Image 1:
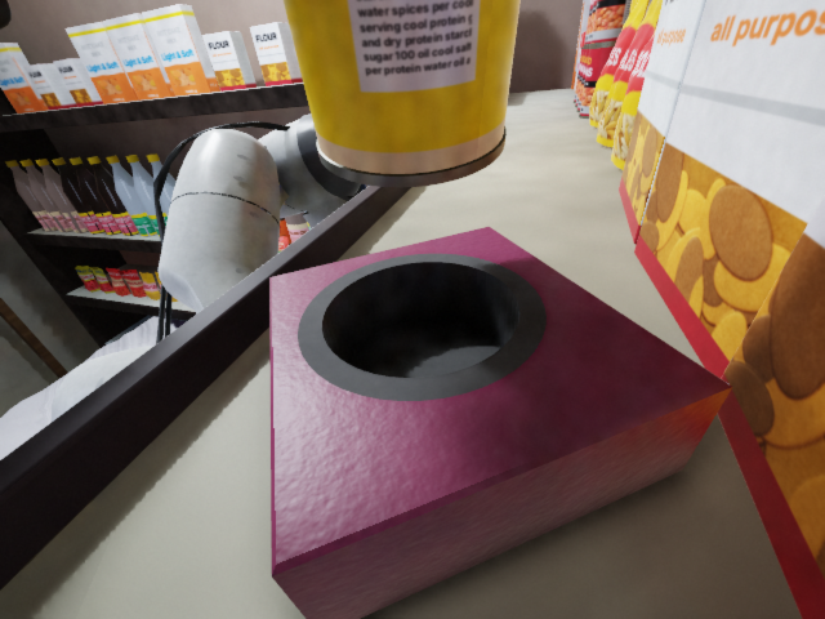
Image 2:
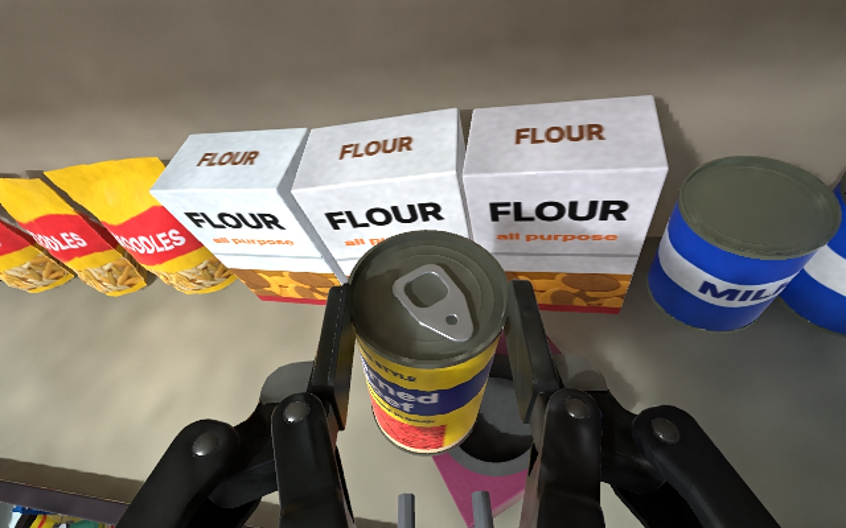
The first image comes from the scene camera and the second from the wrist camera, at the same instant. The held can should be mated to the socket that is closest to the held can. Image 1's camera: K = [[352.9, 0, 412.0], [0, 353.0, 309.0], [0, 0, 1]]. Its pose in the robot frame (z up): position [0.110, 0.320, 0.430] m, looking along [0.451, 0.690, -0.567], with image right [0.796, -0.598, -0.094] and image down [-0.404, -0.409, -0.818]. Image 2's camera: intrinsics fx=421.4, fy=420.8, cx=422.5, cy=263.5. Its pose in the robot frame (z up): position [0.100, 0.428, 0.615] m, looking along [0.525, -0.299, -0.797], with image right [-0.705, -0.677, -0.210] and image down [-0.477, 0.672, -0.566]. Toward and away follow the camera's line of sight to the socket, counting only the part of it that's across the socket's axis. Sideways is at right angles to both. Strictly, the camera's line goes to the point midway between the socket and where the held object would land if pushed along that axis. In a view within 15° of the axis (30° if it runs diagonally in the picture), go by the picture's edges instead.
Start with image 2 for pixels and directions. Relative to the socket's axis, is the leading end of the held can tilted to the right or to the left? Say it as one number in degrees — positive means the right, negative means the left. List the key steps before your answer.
Leading end at [425, 399]
50 mm back along its center line: [426, 350]
If it were straight, that would be at [400, 360]
The difference has a component of 28.2 px to the right
At about 2.53 px/mm, that's 28.2 / 2.53 = 11.1 mm
Its back end leans asin(11.1 / 50) = 13° that way, so its leading end points to the left
So: -13

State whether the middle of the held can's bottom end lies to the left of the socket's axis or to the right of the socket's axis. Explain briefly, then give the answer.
Leading end at [425, 399], socket at [492, 409]
Gap along the axis ≈ 37.4 mm
Pushed straight in, it lands at [439, 419]
Its miss has a component of 52.5 px to the left
Scale that way ≈ 1.79 px/mm
Offset = 52.5 / 1.79 = 29.3 mm
So: left
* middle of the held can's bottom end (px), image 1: [410, 141]
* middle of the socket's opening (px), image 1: [419, 307]
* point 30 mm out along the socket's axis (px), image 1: [408, 200]
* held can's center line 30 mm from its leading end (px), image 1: [402, 5]
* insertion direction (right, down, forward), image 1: [0.09, 0.82, 0.57]
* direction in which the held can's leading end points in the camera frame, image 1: [0.06, 0.67, 0.74]
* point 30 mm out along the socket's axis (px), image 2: [487, 392]
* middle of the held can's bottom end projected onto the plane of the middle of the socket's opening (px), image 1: [421, 257]

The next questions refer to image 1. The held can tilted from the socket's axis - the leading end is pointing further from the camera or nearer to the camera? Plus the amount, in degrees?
further, 13°

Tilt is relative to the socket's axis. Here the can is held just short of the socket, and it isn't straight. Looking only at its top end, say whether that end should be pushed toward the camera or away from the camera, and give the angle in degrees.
Away from the camera, 13°
